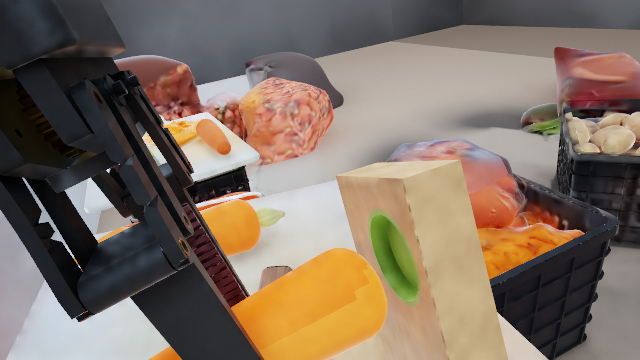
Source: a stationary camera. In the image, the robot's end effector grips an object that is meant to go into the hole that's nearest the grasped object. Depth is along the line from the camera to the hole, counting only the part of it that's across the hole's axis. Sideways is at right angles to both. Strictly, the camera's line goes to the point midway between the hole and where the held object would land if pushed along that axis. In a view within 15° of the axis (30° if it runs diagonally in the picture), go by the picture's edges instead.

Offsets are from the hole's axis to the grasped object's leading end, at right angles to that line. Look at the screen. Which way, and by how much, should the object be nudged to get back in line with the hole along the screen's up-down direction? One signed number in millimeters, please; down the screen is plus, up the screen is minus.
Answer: -6.7 mm
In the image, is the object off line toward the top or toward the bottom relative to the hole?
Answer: Toward the bottom
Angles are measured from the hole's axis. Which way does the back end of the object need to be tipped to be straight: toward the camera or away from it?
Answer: The back end needs to be tipped toward the camera.
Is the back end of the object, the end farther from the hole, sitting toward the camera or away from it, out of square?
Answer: Away from it
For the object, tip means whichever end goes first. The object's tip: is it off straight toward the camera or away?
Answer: Toward, by 6°.
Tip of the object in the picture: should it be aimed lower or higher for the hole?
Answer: lower
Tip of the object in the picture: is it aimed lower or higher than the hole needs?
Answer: higher
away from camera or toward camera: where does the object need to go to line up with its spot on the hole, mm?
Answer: toward camera, 5.6 mm
